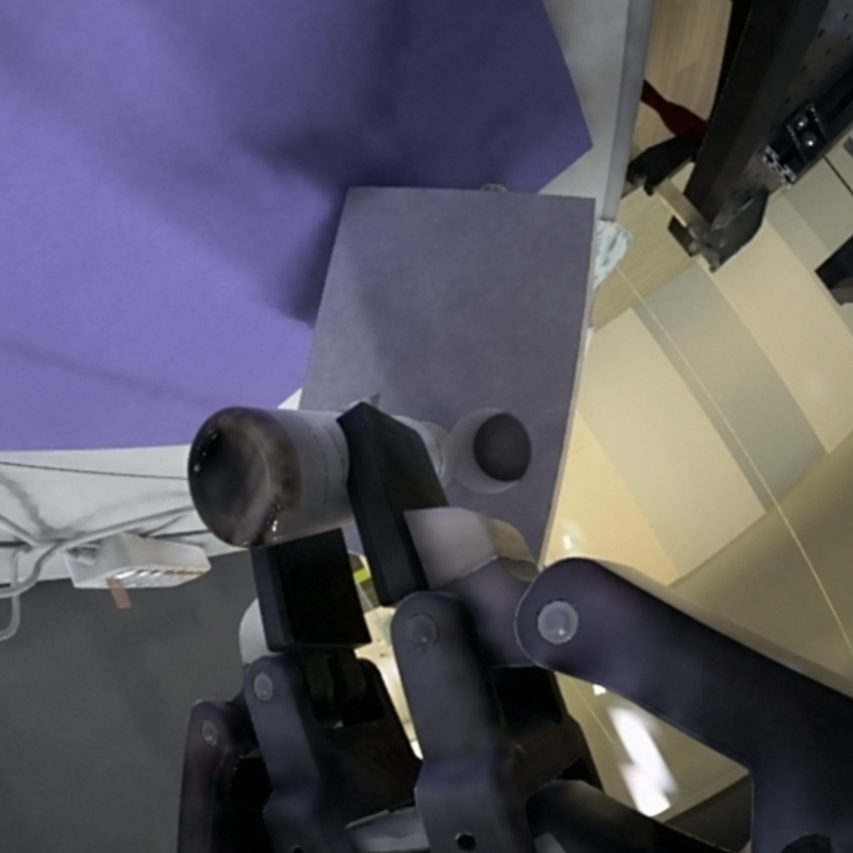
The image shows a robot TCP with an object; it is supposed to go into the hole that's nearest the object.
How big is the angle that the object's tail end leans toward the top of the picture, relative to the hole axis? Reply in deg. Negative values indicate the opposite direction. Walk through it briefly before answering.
Leading end at x=425, y=457
50 mm back along its center line: x=326, y=469
If it were straight, that would be at x=344, y=467
The difference has a component of 3.8 px toward the bottom of the picture
At about 4.89 px/mm, that's 3.8 / 4.89 = 0.8 mm
Its tail end leans asin(0.8 / 50) = 1° that way, so its leading end points toward the top of the picture
Final answer: -1
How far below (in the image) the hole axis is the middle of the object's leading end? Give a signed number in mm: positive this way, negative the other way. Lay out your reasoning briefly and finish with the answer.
Leading end at x=425, y=457, hole at x=488, y=450
Gap along the axis ≈ 15.3 mm
Pushed straight in, it lands at x=440, y=455
Its miss has a component of 4.4 px toward the bottom of the picture
Scale that way ≈ 3.15 px/mm
Offset = 4.4 / 3.15 = 1.4 mm
Final answer: 1.4
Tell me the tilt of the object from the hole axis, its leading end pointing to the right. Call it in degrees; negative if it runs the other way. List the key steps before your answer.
Leading end at x=425, y=457
50 mm back along its center line: x=326, y=469
If it were straight, that would be at x=344, y=467
The difference has a component of 18.5 px to the left
At about 4.37 px/mm, that's 18.5 / 4.37 = 4.2 mm
Its tail end leans asin(4.2 / 50) = 5° that way, so its leading end points to the right
Final answer: 5
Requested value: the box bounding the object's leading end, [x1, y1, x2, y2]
[392, 421, 459, 493]
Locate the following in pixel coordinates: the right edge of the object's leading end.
x=459, y=458
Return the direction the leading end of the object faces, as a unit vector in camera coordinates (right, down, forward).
[0.41, 0.23, 0.88]
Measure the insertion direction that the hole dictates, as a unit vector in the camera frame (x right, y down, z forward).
[0.33, 0.25, 0.91]
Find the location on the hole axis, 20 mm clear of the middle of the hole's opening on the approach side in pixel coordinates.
x=473, y=453
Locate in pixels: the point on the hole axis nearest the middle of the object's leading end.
x=477, y=452
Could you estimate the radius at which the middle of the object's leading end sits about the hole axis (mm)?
15.4 mm
